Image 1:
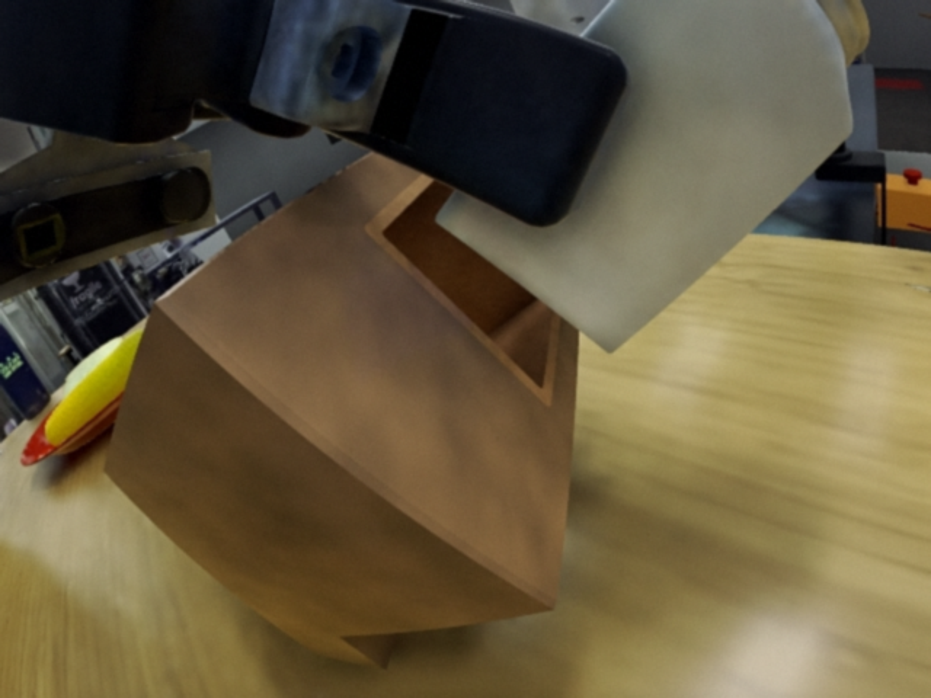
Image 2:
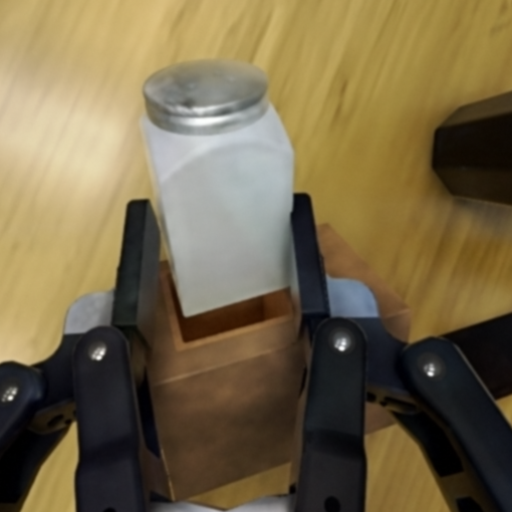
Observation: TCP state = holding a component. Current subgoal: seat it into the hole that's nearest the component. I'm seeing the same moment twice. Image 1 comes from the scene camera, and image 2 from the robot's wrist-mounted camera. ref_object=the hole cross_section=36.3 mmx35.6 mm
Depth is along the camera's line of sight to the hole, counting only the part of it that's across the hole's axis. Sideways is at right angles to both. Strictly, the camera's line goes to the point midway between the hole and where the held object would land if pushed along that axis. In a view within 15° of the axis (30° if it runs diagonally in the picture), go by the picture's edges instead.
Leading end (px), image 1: (534, 245)
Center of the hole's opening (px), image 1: (488, 264)
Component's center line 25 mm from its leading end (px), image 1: (632, 140)
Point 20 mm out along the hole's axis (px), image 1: (573, 197)
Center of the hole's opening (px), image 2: (226, 291)
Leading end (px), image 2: (223, 265)
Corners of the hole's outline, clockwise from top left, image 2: (166, 273), (259, 251), (296, 312), (183, 343)
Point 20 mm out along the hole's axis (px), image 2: (221, 242)
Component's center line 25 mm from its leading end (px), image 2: (217, 207)
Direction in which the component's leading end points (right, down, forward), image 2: [0.05, 0.81, 0.59]
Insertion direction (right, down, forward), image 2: [0.07, 0.89, 0.45]
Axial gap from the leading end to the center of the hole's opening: 9 mm
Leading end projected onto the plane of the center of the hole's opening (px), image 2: (226, 286)
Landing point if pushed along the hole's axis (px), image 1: (496, 274)
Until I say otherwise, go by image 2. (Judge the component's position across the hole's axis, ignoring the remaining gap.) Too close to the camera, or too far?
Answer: Too far.
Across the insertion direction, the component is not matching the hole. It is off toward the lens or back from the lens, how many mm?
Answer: Back from the lens, 3 mm.
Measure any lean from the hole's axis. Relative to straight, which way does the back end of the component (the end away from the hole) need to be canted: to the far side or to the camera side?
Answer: Far side
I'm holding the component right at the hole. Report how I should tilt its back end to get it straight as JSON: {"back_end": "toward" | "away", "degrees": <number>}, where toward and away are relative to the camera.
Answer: {"back_end": "away", "degrees": 9.3}
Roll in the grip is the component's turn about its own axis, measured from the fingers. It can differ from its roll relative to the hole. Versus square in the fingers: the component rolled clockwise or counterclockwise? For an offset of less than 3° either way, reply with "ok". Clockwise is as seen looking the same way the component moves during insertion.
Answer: Counterclockwise
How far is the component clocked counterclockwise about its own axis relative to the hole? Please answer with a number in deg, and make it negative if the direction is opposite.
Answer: +1.1
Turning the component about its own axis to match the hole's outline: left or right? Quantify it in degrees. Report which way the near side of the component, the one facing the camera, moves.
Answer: Left, 1.1°
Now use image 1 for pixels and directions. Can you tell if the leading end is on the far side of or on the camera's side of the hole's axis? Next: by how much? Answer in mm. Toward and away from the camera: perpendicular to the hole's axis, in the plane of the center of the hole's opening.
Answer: 0 mm
